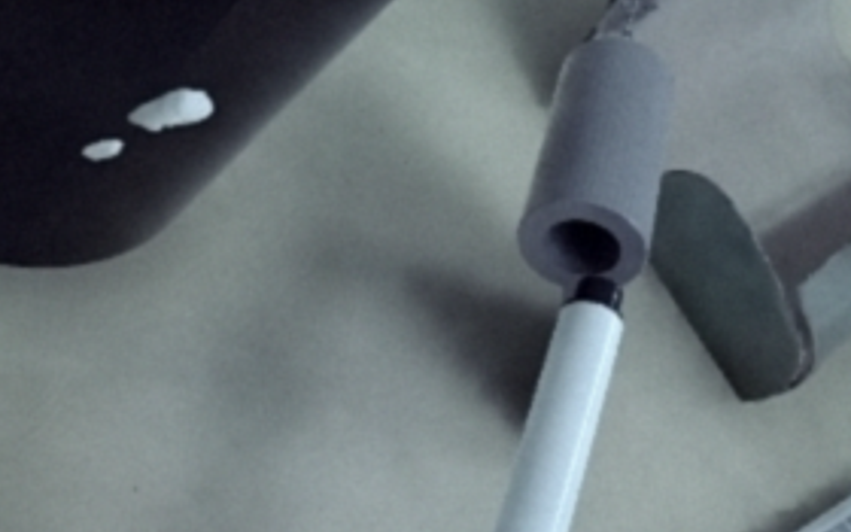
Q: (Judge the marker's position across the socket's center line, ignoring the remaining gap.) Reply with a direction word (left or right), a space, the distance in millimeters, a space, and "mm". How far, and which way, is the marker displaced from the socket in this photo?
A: right 4.0 mm

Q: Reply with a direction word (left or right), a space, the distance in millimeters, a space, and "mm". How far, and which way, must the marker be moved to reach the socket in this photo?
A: left 4.0 mm

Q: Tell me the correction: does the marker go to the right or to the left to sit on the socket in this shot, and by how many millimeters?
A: To the left, 4.0 millimeters

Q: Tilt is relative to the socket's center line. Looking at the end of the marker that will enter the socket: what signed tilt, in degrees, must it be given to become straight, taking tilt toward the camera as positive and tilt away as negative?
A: -9.9°

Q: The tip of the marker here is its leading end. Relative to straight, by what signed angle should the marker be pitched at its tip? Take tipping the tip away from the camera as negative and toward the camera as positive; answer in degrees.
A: -9.9°

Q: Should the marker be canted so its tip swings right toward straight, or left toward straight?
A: Left

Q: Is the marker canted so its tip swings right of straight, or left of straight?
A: Right
